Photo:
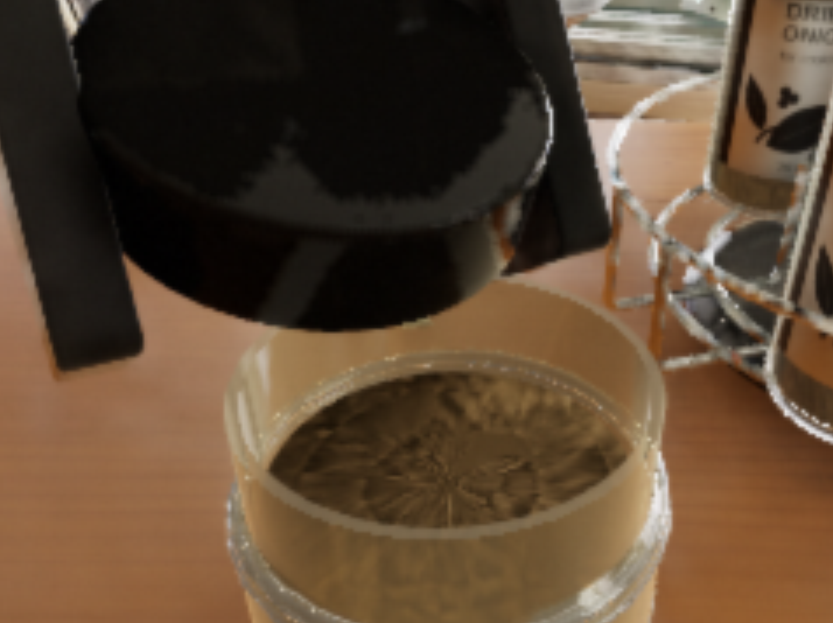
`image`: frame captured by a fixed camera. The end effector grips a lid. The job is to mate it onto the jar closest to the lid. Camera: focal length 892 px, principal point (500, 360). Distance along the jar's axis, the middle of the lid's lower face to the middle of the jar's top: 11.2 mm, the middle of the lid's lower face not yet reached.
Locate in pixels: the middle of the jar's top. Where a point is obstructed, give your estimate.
(447, 379)
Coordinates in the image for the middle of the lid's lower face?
(317, 170)
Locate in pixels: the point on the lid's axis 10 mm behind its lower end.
(324, 89)
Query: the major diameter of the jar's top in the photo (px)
443
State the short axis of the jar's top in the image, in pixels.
267
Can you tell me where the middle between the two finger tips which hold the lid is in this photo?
(355, 320)
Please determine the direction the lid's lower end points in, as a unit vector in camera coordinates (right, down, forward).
[-0.23, 0.62, 0.75]
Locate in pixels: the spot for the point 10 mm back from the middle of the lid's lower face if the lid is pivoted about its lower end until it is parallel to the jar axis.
(306, 75)
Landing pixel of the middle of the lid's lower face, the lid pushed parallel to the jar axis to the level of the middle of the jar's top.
(328, 263)
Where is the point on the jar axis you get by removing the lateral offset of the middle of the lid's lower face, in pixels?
(443, 274)
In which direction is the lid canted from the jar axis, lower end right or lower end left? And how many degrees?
10° left
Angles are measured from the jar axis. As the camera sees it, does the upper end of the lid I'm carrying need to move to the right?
No
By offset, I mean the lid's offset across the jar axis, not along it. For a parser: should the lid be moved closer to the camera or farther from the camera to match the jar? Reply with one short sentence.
It should be moved closer to the camera.
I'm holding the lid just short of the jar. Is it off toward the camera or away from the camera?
It's off away from the camera.
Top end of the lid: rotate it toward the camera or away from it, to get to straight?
Away
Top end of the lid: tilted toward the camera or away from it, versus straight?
Toward
